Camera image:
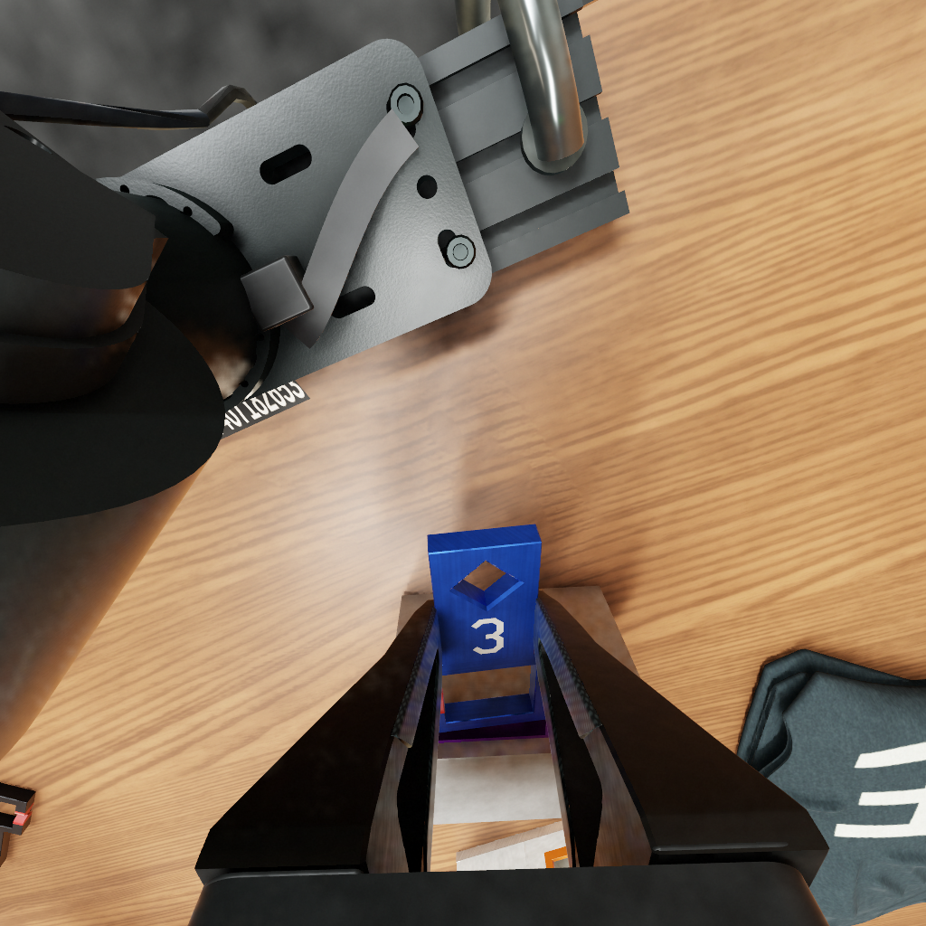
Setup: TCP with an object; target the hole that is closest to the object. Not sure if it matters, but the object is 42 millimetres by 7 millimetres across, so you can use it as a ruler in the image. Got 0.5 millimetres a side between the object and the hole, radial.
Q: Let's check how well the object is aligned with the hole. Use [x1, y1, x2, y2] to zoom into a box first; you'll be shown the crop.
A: [290, 390, 680, 780]
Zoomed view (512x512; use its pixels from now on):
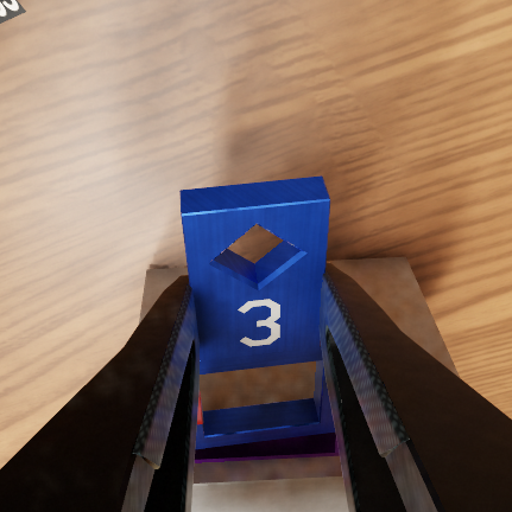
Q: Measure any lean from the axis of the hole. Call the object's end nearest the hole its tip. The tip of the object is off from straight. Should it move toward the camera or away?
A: toward
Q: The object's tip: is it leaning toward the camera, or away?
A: away
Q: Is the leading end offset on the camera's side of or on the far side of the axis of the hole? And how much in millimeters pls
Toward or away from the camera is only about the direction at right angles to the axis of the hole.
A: Far side, 0.5 mm
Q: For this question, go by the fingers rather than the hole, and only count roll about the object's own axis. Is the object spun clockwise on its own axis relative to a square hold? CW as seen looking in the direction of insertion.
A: No
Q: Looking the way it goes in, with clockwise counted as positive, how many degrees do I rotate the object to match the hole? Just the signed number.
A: +4
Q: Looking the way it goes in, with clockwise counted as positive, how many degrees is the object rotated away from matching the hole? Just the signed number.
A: -4
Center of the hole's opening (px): (260, 442)
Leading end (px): (260, 428)
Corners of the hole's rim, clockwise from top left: (181, 432), (336, 425), (341, 452), (180, 460)
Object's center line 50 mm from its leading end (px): (257, 312)
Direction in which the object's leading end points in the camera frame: [0.05, 0.83, 0.56]
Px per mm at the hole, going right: 3.7
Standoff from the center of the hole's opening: 4.9 mm
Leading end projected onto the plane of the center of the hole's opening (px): (260, 440)
